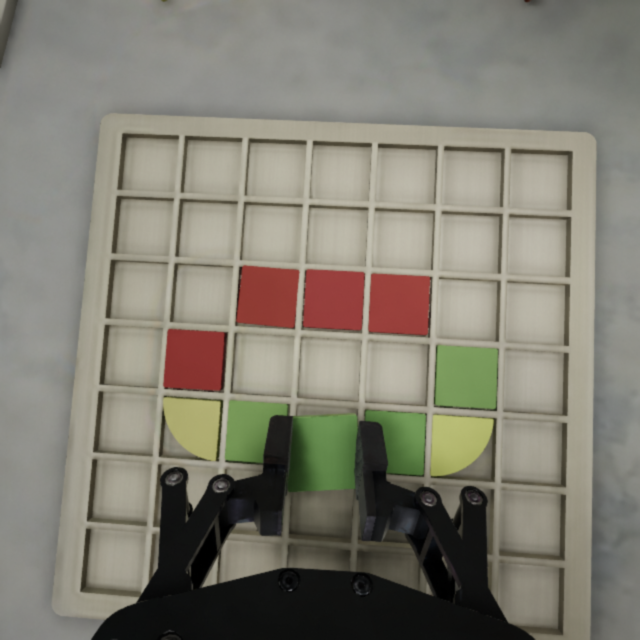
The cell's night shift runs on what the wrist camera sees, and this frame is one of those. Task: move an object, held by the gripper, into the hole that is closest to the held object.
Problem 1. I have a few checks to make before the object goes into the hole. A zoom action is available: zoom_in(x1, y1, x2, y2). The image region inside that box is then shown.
zoom_in(260, 360, 430, 530)
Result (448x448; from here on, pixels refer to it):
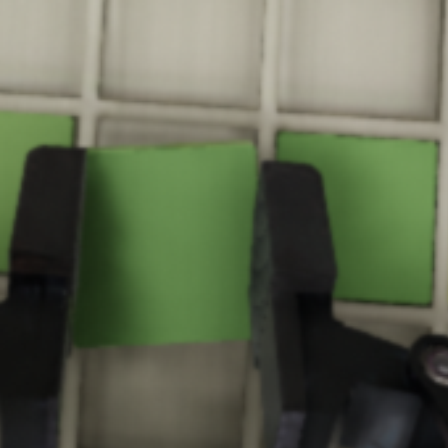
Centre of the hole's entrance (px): (172, 205)
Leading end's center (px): (164, 238)
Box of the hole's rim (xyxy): [85, 117, 259, 295]
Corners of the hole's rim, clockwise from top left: (96, 117), (259, 128), (250, 295), (85, 283)
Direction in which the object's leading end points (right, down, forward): [-0.03, 0.07, 1.00]
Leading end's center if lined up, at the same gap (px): (168, 249)
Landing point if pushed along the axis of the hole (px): (169, 196)
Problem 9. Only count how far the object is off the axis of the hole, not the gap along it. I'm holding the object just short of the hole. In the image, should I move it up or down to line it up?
down
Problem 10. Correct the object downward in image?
Yes
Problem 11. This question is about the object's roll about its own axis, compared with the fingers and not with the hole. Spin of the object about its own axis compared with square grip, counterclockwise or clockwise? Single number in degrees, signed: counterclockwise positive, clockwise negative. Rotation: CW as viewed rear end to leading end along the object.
6
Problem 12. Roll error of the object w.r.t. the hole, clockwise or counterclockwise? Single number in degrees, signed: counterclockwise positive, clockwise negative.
6
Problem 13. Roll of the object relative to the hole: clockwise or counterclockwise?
Counterclockwise
